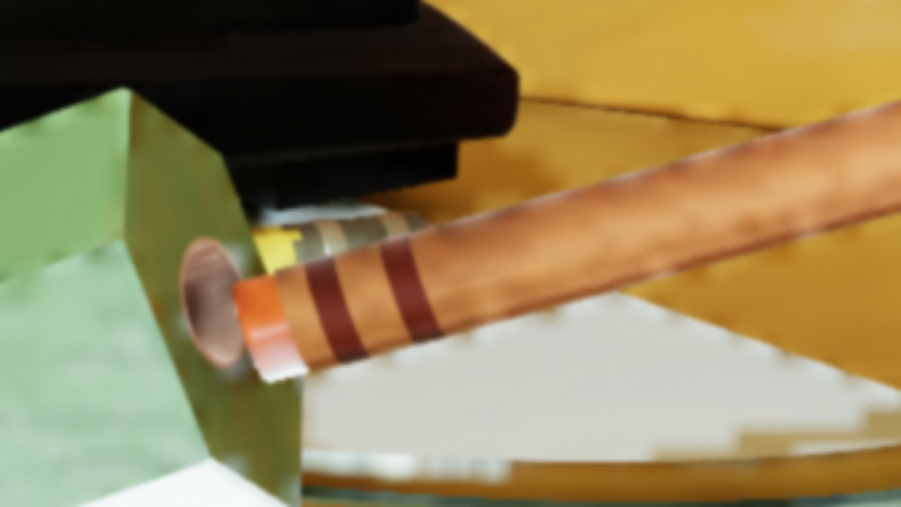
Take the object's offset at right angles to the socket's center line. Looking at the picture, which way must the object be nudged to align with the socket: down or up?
Up
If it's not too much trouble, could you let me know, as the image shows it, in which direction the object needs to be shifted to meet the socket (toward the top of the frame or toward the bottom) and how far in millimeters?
Toward the top of the frame, 2.6 mm
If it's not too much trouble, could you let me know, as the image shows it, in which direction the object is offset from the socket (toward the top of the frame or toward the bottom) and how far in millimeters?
Toward the bottom of the frame, 2.6 mm
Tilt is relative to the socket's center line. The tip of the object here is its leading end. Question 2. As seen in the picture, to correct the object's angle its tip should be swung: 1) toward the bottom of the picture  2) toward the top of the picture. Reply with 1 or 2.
1
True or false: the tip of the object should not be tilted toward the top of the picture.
True
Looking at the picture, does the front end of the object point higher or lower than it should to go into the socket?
higher
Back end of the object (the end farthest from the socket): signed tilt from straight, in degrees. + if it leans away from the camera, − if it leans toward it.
15°
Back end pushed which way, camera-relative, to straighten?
Toward the camera.
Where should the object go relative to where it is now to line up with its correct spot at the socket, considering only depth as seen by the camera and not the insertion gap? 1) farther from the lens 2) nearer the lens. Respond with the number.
1
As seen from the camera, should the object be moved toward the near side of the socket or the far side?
far
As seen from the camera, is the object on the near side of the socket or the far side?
near
